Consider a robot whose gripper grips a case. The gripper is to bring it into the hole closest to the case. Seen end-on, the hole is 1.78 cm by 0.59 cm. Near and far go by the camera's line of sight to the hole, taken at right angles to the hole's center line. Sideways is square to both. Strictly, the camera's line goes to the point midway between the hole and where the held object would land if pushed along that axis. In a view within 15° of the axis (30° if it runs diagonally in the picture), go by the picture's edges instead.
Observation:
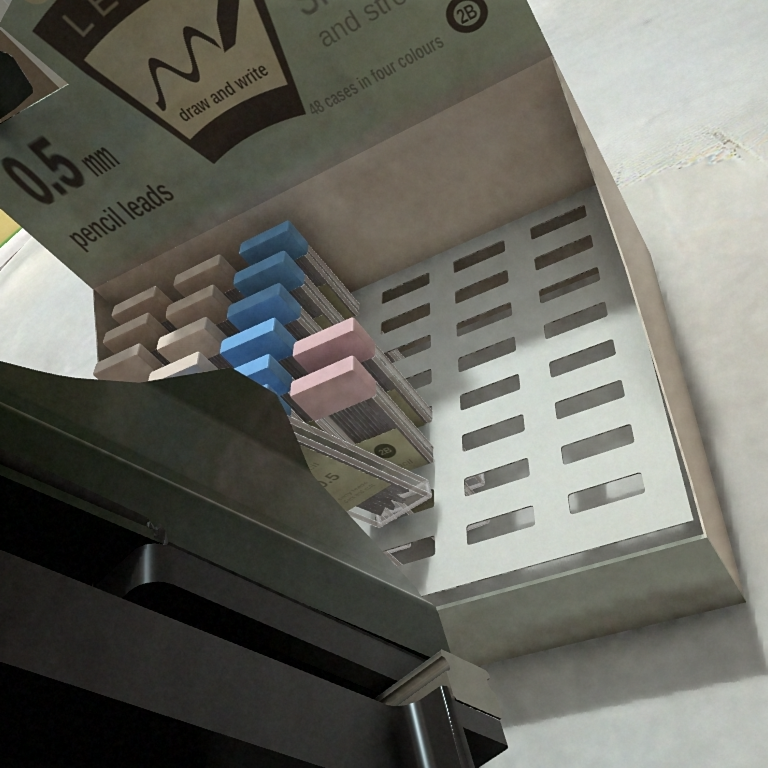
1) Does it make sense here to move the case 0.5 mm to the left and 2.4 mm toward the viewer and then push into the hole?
Not yet. That move goes the wrong way. Swing the case's back end 15.0° to the right and 4.6° away from the viewer, pivoting on its leading end. Roll it 6.5° clockwise, as seen from its back end. Move the case 0.5 mm to the left and 2.4 mm away from the viewer. Then guide it straight in.
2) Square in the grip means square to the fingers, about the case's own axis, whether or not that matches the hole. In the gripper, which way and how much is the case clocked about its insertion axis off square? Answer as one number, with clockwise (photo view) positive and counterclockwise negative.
9.4°
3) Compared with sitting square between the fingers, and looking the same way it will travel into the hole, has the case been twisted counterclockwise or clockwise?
clockwise
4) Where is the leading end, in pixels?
(404, 504)
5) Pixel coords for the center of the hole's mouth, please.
(404, 507)
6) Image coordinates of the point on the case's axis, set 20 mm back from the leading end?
(351, 482)
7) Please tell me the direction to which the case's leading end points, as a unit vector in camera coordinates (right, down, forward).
[0.64, 0.35, 0.68]
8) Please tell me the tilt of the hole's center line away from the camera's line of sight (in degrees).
44.7
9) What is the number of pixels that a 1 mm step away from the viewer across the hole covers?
2.8
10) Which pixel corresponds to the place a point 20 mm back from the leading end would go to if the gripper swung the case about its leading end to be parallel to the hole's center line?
(362, 462)
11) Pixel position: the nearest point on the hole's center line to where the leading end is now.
(398, 500)
